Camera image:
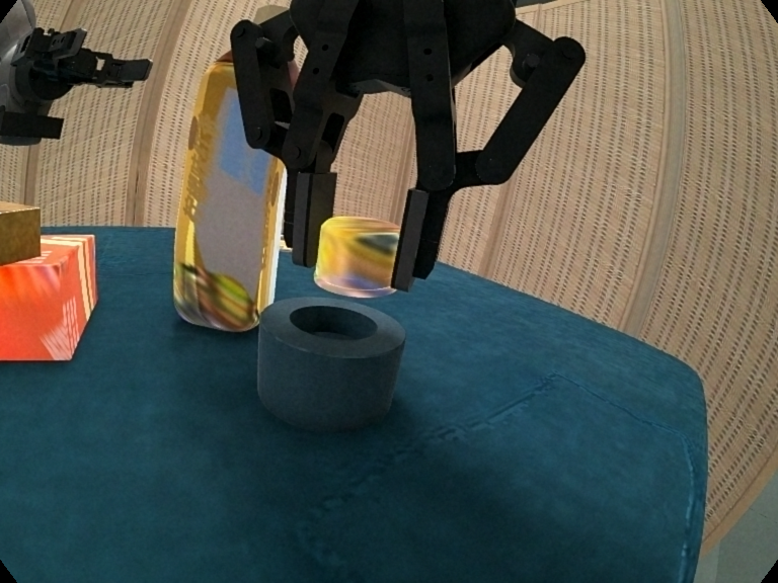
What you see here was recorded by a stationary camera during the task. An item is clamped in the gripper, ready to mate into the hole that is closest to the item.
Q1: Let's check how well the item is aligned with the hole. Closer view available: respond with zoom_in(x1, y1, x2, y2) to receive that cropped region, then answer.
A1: zoom_in(270, 190, 460, 380)
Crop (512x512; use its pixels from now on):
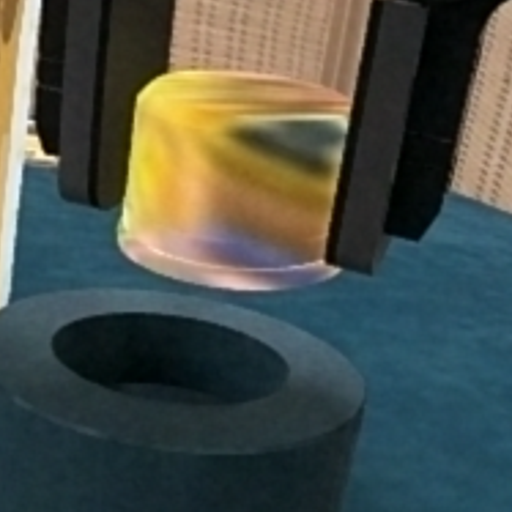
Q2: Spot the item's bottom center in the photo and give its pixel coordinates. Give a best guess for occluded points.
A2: [232, 243]
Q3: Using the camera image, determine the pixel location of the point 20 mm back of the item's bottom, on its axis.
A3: [248, 116]
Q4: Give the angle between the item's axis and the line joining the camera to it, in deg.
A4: 67 degrees
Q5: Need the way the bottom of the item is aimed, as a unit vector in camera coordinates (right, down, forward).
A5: [-0.15, 0.90, 0.40]
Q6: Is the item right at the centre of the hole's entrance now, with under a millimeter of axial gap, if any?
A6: no
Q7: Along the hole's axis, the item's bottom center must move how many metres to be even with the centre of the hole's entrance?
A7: 0.021 m
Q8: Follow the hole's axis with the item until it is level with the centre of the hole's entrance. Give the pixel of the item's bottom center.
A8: [211, 371]
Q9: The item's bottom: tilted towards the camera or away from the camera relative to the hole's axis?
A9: away
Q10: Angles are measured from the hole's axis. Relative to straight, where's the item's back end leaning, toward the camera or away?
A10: It's leaning toward the camera.
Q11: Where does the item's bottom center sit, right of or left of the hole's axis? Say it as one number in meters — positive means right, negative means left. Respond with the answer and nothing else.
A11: 0.007
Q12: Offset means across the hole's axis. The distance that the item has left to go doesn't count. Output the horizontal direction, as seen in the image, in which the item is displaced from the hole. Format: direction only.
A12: right
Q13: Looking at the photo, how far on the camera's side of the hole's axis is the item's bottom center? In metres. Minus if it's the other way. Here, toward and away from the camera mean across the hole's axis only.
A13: 0.005
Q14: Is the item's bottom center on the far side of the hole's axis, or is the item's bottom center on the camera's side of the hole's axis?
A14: camera's side
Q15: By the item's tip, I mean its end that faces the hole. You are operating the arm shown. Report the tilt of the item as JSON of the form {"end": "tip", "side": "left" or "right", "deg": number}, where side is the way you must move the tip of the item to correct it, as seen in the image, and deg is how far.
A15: {"end": "tip", "side": "left", "deg": 3}
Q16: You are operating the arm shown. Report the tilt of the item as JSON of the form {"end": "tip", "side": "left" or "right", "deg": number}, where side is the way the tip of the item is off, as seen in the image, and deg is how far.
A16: {"end": "tip", "side": "right", "deg": 3}
